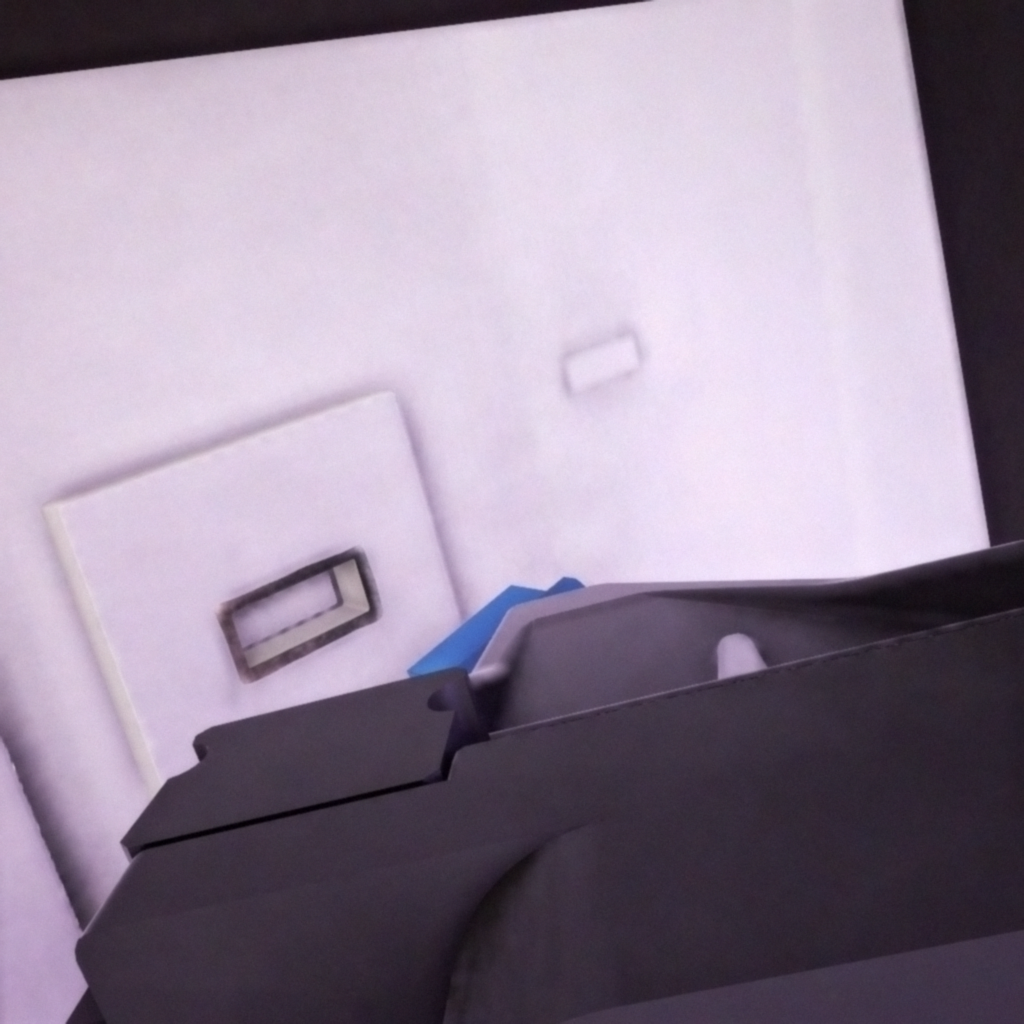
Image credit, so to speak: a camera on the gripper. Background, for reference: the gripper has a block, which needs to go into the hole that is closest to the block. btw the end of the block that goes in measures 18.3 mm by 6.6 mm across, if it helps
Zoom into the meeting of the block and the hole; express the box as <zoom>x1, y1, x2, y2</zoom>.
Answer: <zoom>180, 390, 610, 820</zoom>
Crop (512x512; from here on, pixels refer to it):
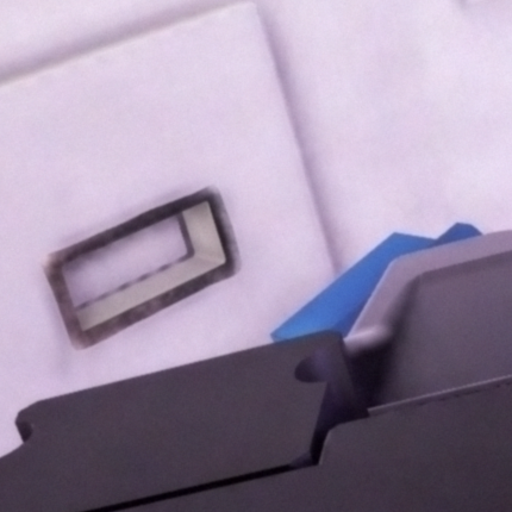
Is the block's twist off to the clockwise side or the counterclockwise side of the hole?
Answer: counterclockwise
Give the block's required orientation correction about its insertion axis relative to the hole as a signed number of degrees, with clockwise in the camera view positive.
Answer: 11°
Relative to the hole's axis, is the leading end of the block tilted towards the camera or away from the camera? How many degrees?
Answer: 1° towards
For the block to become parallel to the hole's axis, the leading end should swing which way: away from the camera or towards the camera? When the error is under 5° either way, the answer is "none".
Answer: none
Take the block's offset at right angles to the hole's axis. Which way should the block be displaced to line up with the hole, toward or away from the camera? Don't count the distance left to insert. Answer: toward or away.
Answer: toward
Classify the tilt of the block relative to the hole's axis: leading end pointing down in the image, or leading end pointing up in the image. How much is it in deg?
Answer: 0°
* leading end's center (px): [347, 306]
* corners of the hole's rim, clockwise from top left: [58, 265], [210, 197], [230, 262], [83, 334]
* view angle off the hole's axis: 28°
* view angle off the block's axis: 37°
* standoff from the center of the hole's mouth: 26.9 mm
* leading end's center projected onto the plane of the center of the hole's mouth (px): [217, 276]
